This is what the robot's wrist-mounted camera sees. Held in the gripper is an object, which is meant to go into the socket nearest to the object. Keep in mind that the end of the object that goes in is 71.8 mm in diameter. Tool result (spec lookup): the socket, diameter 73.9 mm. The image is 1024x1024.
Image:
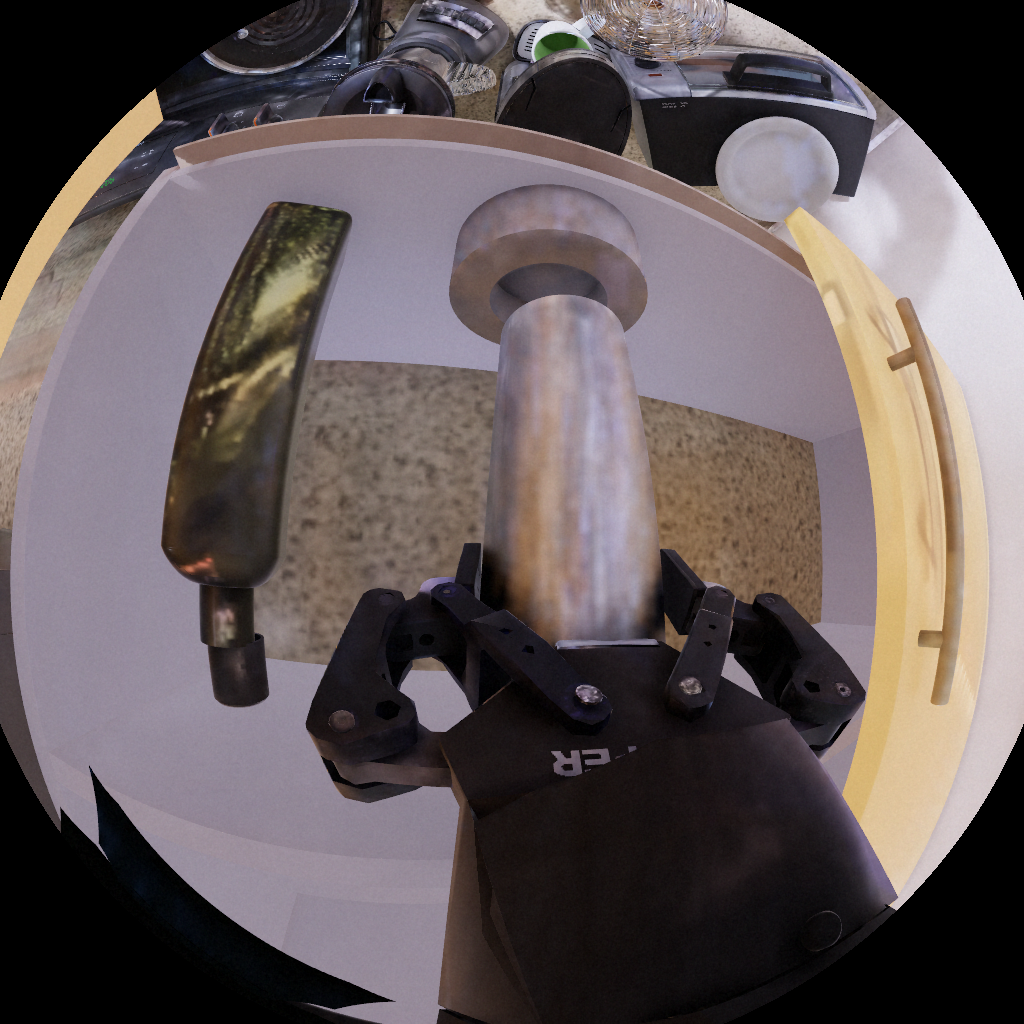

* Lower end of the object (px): (562,339)
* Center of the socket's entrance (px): (548,302)
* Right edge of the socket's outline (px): (607,303)
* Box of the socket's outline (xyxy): [489, 263, 607, 334]
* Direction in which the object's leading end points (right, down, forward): [0.03, -0.95, 0.31]
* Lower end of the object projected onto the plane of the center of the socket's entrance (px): (561,296)
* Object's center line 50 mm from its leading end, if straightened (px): (564,418)
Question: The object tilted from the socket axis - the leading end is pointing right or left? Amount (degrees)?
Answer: Left, 1°
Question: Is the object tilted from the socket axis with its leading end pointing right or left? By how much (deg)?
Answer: Left, 1°
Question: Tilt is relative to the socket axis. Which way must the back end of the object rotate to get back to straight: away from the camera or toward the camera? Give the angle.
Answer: Away from the camera, 10°
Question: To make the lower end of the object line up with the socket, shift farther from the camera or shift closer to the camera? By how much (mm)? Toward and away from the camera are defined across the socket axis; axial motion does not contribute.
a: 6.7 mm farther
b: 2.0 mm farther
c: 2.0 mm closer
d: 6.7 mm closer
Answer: a
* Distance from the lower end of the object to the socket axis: 10.4 mm
